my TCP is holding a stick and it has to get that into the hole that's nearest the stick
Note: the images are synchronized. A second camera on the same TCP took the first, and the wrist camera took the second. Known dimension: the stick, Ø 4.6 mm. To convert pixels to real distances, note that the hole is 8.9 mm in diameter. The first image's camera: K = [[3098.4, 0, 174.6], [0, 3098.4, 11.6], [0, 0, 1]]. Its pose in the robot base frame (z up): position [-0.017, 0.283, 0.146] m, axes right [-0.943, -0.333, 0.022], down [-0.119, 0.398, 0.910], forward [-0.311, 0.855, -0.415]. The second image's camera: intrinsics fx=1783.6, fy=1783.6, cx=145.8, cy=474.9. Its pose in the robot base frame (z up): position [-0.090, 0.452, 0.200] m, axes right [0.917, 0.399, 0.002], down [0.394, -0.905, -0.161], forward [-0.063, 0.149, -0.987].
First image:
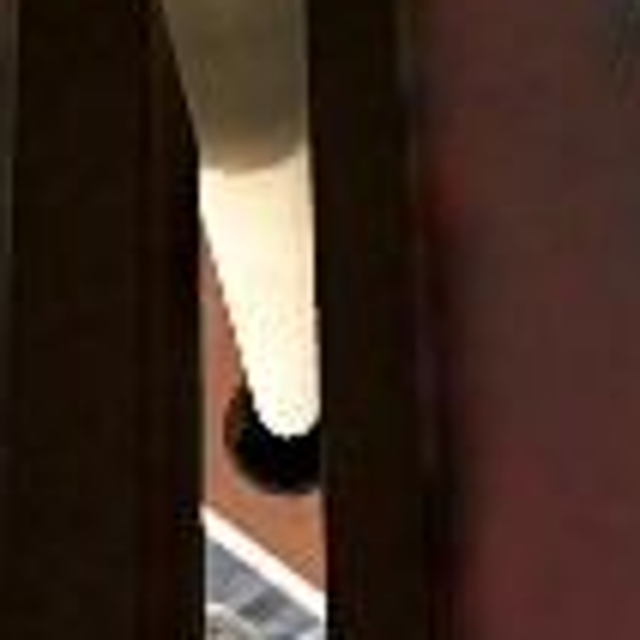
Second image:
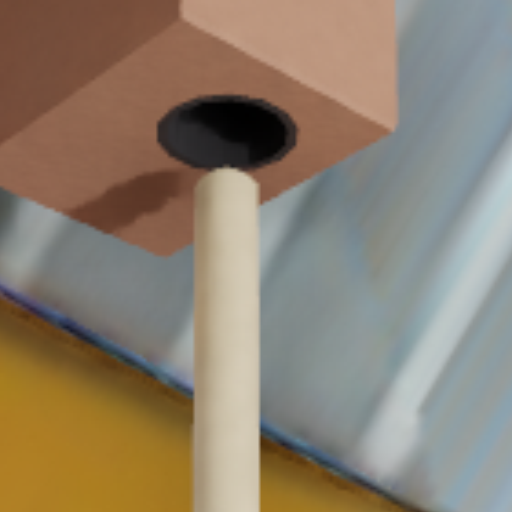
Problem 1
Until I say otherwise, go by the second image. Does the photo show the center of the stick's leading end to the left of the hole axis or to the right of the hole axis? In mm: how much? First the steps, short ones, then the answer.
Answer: Leading end at (226, 176), hole at (227, 134)
Gap along the axis ≈ 2.6 mm
Pushed straight in, it lands at (227, 146)
Its miss has a component of 0.6 px to the right
Scale that way ≈ 13.67 px/mm
Offset = 0.6 / 13.67 = 0.0 mm
=> 0.0 mm
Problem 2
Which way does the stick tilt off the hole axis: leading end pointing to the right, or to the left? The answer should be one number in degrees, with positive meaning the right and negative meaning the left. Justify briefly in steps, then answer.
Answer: Leading end at (226, 176)
20 mm back along its center line: (226, 427)
If it were straight, that would be at (218, 428)
The difference has a component of 7.7 px to the right
At about 14.53 px/mm, that's 7.7 / 14.53 = 0.5 mm
Its tail end leans asin(0.5 / 20) = 1° that way, so its leading end points to the left
=> -1
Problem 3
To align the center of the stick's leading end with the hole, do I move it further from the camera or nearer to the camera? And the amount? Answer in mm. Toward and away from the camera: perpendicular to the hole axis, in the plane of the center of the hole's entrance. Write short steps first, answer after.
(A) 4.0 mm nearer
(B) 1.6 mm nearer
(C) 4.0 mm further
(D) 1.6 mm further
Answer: Leading end at (226, 176), hole at (227, 134)
Gap along the axis ≈ 2.6 mm
Pushed straight in, it lands at (227, 146)
Its miss has a component of 11.6 px further from the camera
Scale that way ≈ 7.44 px/mm
Offset = 11.6 / 7.44 = 1.6 mm
=> B
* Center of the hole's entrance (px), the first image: (289, 429)
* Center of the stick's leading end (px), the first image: (288, 406)
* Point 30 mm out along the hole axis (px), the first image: (296, 395)
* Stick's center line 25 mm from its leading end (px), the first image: (284, 379)
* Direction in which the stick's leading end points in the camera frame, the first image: [0.05, 0.20, 0.98]
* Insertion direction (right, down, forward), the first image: [0.02, 0.21, 0.98]
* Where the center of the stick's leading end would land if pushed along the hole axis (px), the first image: (287, 409)
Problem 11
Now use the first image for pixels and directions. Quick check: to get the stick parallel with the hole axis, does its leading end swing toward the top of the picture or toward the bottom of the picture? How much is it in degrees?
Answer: 1° down
